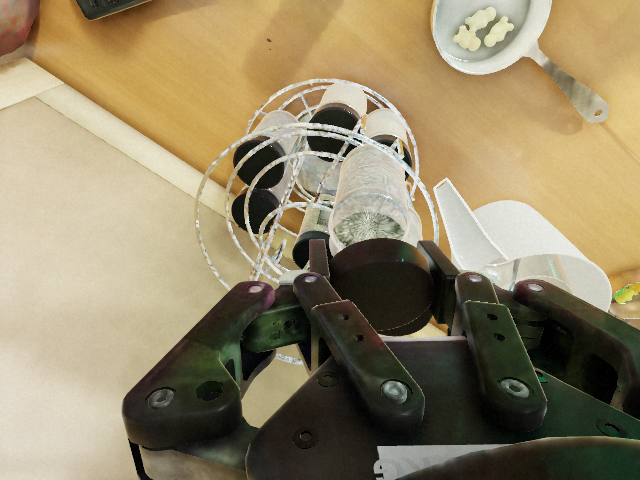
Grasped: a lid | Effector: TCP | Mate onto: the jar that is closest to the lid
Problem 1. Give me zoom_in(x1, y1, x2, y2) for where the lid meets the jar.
zoom_in(220, 110, 490, 380)
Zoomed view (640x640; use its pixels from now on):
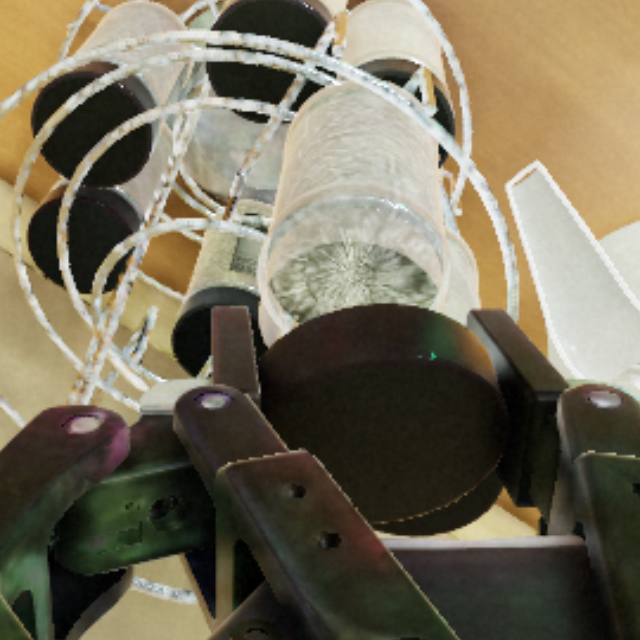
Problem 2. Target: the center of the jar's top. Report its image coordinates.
(352, 284)
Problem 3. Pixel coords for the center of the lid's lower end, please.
(368, 394)
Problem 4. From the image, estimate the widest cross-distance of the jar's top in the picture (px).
195
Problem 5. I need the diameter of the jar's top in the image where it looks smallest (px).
160
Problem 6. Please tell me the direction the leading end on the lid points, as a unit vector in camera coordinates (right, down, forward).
[-0.03, -0.66, 0.75]
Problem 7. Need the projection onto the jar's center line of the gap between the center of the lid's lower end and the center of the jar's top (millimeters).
45
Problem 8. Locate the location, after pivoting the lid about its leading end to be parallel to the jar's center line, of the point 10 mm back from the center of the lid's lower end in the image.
(367, 432)
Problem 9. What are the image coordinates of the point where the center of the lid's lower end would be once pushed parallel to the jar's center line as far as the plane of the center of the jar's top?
(371, 264)
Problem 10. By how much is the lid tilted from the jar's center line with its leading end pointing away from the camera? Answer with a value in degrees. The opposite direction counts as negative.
-6.9
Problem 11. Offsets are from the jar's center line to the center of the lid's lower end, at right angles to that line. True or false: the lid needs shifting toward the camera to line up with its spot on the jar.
False
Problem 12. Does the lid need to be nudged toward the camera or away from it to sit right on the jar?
Away from it
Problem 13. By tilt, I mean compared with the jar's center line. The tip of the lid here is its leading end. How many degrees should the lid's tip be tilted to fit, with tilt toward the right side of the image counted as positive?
9.2°
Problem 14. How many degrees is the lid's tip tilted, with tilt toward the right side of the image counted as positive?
-9.2°
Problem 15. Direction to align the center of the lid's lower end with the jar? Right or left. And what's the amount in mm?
4 mm left
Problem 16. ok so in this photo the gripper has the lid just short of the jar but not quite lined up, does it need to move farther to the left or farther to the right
farther to the left
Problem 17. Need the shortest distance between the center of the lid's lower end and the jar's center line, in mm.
7
